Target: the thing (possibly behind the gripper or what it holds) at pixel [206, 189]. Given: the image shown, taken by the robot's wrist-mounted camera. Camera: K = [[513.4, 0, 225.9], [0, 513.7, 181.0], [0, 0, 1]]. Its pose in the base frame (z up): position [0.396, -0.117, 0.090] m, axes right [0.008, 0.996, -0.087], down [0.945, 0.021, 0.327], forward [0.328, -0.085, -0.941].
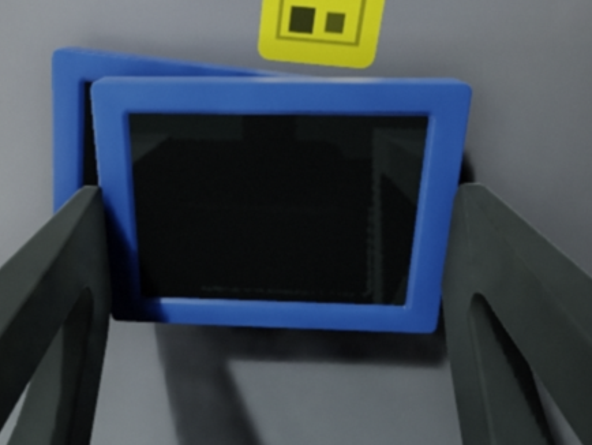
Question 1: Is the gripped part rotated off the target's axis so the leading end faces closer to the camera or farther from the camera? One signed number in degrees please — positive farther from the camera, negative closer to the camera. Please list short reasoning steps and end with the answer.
Leading end at (272, 201)
10 mm back along its center line: (273, 226)
If it were straight, that would be at (272, 226)
The difference has a component of 0.2 px closer to the camera
At about 6.28 px/mm, that's 0.2 / 6.28 = 0.0 mm
Its rear end leans asin(0.0 / 10) = 0° that way
Answer: 0

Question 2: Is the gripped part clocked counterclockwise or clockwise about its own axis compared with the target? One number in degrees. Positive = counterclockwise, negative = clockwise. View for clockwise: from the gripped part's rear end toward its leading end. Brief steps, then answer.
Across its leading end, its midline runs from (110, 198) to (441, 205)
Matched to the target, that would run from (110, 180) to (438, 223)
So it's rolled about 7° counterclockwise
Answer: 7

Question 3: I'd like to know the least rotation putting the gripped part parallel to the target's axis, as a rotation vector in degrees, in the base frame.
[1, 0, 0]

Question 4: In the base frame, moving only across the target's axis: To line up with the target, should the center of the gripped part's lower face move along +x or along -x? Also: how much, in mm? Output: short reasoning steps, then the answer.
Move right ≈ -11.3 mm, along [0.17, 0.99, 0.00]
Move farther from the camera ≈ 0.9 mm, along [0.99, -0.17, 0.00]
x: -11.3 × 0.17 + 0.9 × 0.99 = -1.0 mm
Answer: 1.0 mm -x

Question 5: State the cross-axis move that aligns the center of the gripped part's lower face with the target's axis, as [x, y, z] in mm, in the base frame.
[-1.0, -11.3, 0.0]

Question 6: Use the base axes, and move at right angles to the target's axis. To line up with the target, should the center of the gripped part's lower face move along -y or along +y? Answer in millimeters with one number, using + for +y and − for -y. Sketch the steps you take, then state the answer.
Move right ≈ -11.3 mm, along [0.17, 0.99, 0.00]
Move farther from the camera ≈ 0.9 mm, along [0.99, -0.17, 0.00]
y: -11.3 × 0.99 + 0.9 × -0.17 = -11.3 mm
Answer: -11.3
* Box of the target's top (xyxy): [48, 45, 394, 315]
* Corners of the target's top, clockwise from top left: (48, 45), (394, 88), (344, 315), (50, 272)
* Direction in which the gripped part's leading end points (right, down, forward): [0.07, -0.33, 0.94]
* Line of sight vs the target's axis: 21 deg
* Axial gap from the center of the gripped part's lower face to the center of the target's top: 2.5 mm
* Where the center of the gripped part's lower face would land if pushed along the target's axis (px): (272, 196)
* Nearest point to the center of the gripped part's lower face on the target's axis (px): (204, 194)
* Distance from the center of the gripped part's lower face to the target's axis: 11.3 mm
